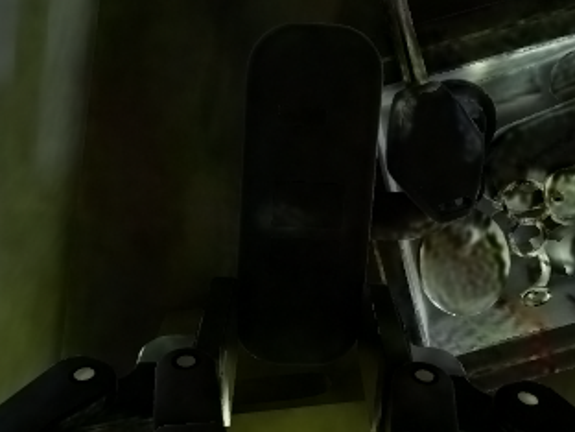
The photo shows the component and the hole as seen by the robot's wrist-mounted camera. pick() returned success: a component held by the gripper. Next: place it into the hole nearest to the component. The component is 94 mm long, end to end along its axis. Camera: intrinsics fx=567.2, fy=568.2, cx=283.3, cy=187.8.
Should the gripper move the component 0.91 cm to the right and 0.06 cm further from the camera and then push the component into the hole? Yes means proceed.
No. That move goes the wrong way. Tilt the component's back end 8° to the left, pivoting on its leading end. Shift the component 0.91 cm to the left and 0.06 cm further from the camera. Then slide it straight in.
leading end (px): [294, 362]
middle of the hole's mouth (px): [265, 389]
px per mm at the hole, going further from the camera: 1.7
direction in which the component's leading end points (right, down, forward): [-0.06, 0.99, 0.15]

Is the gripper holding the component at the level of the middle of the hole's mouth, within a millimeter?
no
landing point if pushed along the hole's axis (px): [297, 386]
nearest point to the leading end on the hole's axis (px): [263, 364]
